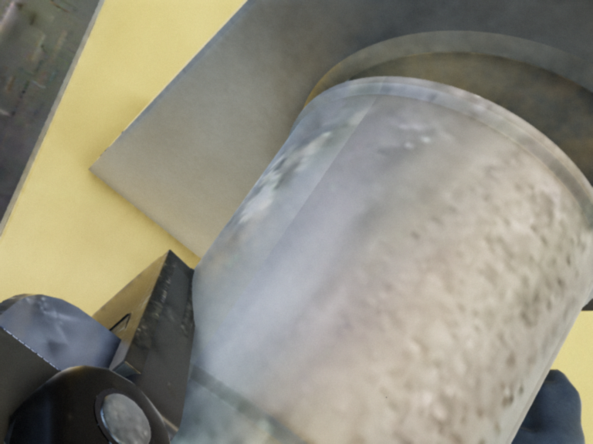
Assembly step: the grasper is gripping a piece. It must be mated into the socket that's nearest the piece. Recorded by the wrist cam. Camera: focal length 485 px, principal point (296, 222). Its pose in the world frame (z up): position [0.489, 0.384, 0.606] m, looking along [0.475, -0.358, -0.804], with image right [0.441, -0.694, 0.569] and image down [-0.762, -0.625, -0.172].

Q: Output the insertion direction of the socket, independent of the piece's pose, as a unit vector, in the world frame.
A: [1.00, 0.00, 0.00]

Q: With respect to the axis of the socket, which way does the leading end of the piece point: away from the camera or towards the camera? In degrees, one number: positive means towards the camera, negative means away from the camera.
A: -1.4

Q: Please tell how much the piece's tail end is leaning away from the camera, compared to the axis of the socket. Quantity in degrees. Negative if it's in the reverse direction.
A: -1.4

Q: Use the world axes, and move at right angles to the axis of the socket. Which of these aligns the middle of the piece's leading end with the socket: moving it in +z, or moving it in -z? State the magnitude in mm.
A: +z, 3.0 mm

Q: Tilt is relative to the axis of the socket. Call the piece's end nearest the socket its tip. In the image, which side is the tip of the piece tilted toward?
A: Right

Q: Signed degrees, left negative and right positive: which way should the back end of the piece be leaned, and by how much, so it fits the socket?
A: +7.9°

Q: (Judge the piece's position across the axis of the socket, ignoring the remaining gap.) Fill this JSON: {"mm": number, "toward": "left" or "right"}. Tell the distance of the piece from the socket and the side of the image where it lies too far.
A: {"mm": 4.5, "toward": "left"}

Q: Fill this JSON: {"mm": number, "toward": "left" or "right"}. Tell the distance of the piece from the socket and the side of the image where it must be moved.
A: {"mm": 4.5, "toward": "right"}

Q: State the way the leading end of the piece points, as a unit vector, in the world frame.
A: [0.99, -0.12, 0.07]

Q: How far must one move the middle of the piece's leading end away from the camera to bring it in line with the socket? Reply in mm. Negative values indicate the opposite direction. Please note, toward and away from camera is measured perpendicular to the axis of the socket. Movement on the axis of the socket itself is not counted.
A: -0.2

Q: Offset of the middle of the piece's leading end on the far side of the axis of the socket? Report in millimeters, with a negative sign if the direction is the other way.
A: 0.2
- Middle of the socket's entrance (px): (458, 191)
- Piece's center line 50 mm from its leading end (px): (283, 434)
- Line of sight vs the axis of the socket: 50.6 degrees
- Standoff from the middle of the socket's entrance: 8.6 mm
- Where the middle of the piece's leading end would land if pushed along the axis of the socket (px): (437, 184)
